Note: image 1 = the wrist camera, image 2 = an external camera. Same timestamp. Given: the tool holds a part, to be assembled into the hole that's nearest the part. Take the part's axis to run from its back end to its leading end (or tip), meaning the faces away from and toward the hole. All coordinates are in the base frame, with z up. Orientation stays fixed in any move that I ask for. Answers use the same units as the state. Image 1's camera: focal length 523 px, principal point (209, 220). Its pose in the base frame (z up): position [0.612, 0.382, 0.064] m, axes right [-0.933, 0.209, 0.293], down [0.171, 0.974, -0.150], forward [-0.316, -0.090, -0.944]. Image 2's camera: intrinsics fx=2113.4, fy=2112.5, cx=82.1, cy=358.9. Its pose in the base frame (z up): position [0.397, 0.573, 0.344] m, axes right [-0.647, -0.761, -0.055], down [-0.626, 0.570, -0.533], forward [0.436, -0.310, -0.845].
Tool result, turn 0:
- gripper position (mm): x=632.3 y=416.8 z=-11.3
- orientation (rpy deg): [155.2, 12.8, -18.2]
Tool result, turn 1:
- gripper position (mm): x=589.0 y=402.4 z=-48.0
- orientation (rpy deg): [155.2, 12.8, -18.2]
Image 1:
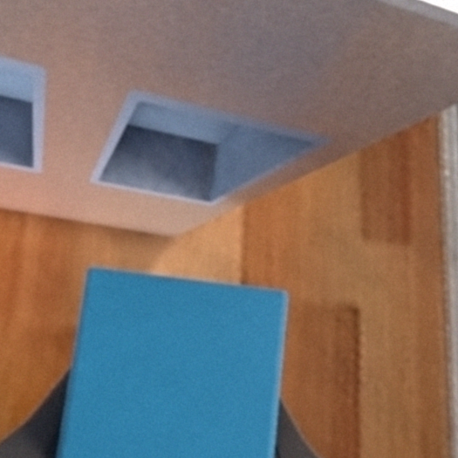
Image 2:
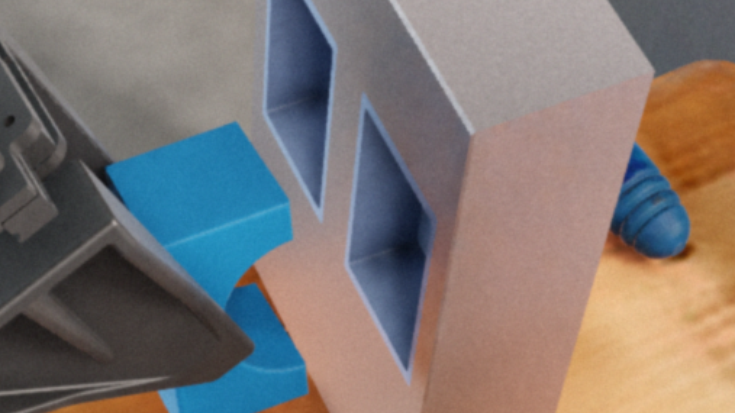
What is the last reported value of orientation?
[155.2, 12.8, -18.2]
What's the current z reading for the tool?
-48.0 mm
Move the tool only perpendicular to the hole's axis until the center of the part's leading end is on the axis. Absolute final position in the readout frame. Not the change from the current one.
x=589.8 y=402.1 z=-58.8
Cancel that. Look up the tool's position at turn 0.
x=632.3 y=416.8 z=-11.3
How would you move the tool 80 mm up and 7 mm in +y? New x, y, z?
x=589.0 y=409.4 z=32.0
